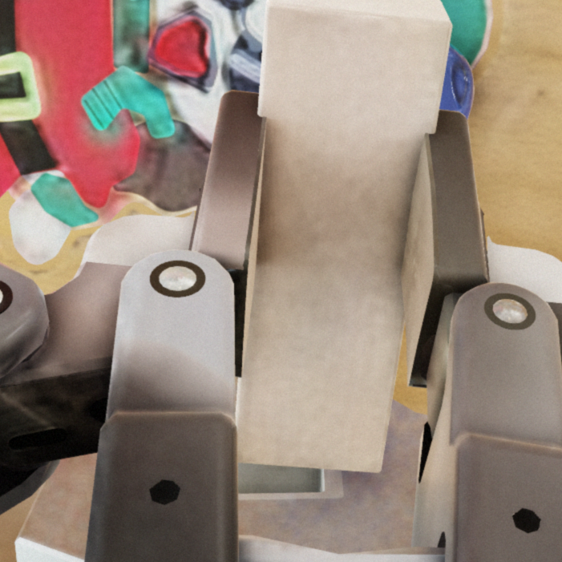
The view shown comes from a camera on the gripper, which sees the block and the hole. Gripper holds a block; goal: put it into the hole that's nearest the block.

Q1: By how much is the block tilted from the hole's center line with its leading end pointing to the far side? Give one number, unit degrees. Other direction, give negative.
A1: 10

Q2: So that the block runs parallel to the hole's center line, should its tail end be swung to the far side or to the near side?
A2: far side

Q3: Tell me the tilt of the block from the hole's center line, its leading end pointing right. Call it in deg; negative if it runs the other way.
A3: -5

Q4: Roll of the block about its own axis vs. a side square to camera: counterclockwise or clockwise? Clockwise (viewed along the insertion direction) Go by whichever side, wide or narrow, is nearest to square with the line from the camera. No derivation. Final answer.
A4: counterclockwise

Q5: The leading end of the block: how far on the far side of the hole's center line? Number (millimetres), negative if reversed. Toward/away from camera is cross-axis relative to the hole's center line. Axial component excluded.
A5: -8.1
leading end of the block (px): [307, 442]
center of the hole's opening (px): [248, 468]
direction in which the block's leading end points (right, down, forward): [-0.12, 0.88, 0.45]
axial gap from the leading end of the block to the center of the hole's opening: 9.5 mm
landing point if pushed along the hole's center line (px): [307, 490]
